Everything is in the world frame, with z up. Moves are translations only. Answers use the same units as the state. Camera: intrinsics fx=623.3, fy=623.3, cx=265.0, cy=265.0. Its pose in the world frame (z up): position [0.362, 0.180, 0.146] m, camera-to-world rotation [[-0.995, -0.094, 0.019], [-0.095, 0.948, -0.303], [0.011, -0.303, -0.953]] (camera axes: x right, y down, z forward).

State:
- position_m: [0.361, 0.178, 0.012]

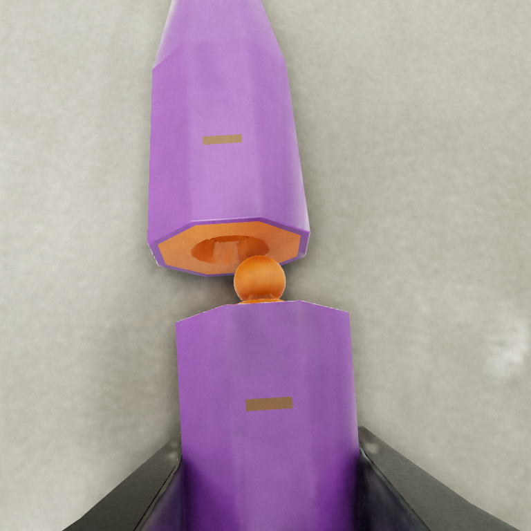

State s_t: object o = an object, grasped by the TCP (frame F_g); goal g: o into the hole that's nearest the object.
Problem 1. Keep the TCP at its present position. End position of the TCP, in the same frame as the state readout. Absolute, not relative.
[0.361, 0.178, 0.012]
